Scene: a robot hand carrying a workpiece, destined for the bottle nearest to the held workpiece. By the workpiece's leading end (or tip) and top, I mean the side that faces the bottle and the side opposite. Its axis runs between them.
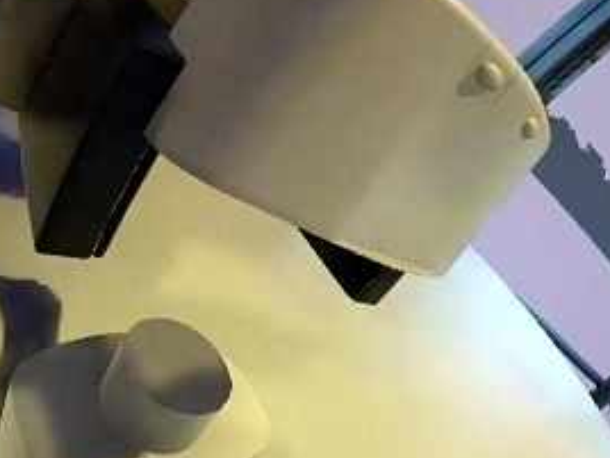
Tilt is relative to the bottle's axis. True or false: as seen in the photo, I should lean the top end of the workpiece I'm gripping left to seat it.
False

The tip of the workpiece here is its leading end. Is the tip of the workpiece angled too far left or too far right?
Too far right

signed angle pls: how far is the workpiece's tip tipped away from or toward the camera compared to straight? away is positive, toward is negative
-9°

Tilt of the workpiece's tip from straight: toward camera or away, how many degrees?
Toward, 9°
